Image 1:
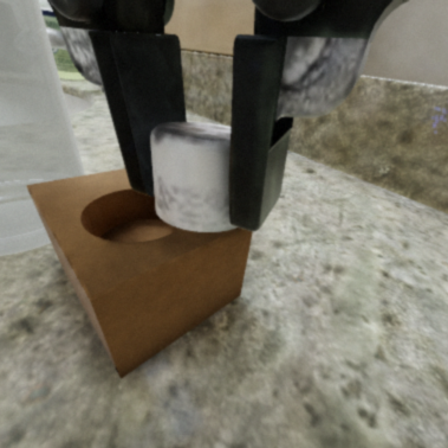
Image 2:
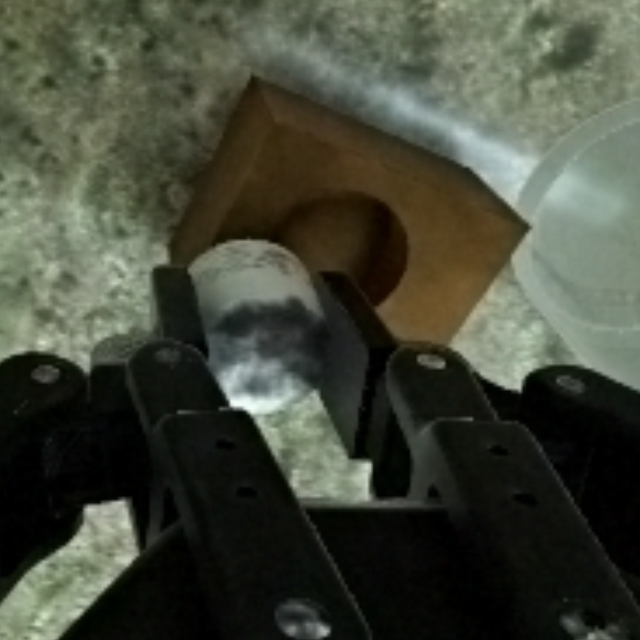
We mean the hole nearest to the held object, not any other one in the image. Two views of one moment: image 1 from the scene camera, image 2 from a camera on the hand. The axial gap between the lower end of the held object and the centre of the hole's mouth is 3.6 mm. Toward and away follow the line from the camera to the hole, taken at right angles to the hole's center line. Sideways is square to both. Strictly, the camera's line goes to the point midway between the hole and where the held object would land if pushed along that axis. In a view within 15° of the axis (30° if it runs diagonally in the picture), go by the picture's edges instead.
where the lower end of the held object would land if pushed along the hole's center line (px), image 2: (241, 290)
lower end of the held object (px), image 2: (243, 298)
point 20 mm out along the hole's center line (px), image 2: (354, 306)
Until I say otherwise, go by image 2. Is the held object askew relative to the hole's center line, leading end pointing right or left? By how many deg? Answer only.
0 degrees
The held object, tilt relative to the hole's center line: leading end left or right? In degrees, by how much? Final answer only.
0 degrees
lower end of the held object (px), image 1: (204, 207)
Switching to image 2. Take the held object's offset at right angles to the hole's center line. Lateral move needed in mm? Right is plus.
20.1 mm
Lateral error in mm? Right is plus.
-20.1 mm
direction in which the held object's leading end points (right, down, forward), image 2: [-0.01, -0.49, 0.87]
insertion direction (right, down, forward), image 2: [0.03, -0.43, 0.90]
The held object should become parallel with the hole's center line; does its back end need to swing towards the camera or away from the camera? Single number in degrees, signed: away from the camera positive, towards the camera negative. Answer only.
-5
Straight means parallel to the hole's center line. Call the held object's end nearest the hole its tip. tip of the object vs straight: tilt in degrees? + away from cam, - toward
-5°
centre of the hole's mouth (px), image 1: (139, 210)
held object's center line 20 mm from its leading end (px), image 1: (207, 138)
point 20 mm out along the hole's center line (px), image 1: (129, 144)
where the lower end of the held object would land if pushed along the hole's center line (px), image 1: (204, 217)
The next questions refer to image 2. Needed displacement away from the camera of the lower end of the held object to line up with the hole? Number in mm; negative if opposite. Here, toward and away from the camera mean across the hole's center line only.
-0.4
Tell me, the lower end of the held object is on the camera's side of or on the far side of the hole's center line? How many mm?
far side, 0.4 mm
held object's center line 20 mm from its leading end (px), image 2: (258, 356)
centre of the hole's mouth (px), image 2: (332, 259)
